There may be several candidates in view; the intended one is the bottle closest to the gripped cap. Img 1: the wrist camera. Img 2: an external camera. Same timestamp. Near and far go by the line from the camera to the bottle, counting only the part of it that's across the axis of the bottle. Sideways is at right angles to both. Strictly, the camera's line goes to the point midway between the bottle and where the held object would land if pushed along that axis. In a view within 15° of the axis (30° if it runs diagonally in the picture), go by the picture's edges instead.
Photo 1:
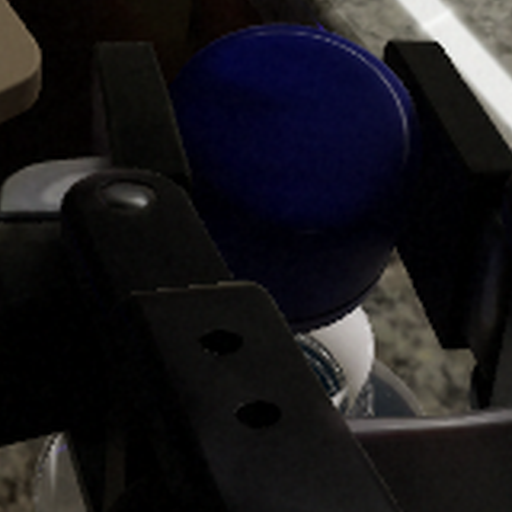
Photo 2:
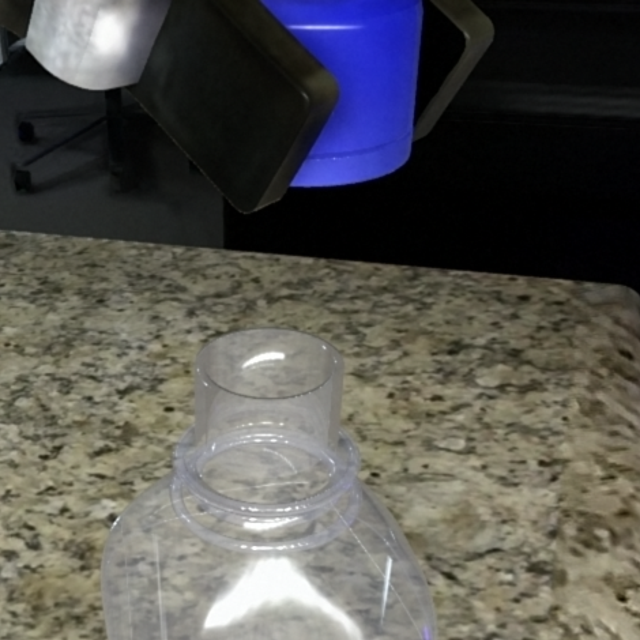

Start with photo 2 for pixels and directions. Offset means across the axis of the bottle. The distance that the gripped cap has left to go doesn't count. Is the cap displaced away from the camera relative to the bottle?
Yes
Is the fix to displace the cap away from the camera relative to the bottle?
No
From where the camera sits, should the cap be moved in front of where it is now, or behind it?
in front
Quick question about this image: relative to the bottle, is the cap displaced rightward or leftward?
It's displaced rightward.
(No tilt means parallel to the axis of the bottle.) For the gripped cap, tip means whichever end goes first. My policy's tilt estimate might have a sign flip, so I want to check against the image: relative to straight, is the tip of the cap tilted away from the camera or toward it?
The tip is tilted toward the camera.
